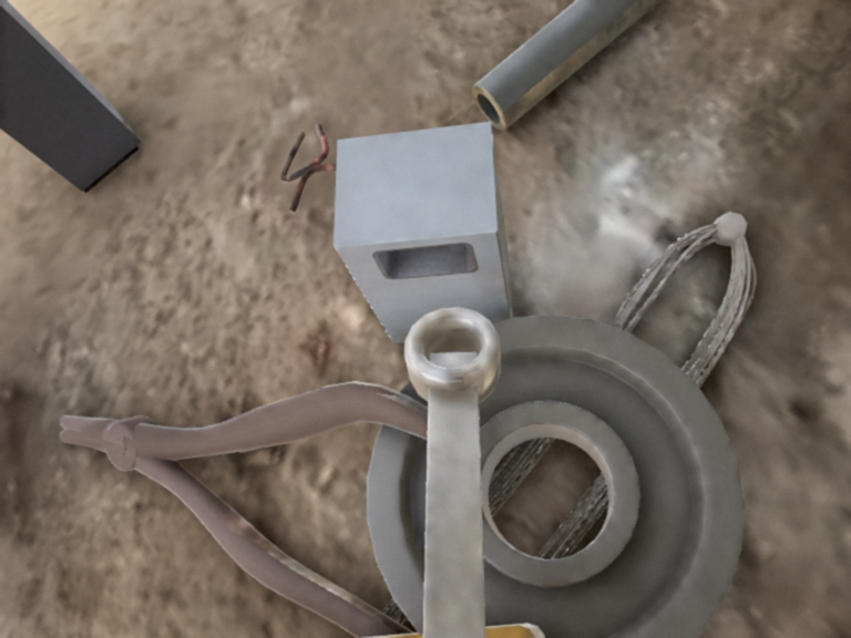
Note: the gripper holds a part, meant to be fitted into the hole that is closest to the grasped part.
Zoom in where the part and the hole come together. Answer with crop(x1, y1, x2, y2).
crop(210, 100, 690, 580)
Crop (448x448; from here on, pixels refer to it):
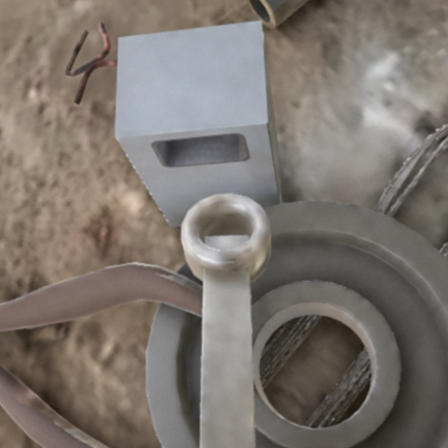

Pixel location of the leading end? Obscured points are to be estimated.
[225, 206]

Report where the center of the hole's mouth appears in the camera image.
[201, 151]

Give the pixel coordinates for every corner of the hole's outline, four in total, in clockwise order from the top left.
[153, 142], [240, 134], [246, 159], [166, 166]

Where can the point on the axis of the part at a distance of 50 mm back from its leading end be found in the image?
[229, 343]

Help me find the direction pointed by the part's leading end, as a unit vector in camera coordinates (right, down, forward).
[0.00, -0.78, 0.63]

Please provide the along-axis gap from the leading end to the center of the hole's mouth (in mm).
24.4 mm

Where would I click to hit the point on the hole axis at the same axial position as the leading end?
[202, 215]

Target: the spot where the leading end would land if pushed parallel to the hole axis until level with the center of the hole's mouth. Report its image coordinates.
[223, 141]

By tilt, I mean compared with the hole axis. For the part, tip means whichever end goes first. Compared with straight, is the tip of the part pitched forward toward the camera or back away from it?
The tip is pitched back away from the camera.

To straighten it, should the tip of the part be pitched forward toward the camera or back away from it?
The tip should be pitched forward toward the camera.

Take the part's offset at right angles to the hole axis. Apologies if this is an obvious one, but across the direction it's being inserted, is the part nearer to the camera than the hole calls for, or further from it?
nearer

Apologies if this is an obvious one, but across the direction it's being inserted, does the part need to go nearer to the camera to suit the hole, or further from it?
further

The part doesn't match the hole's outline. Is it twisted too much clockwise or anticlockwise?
clockwise

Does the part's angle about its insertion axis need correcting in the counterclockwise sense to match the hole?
Yes.
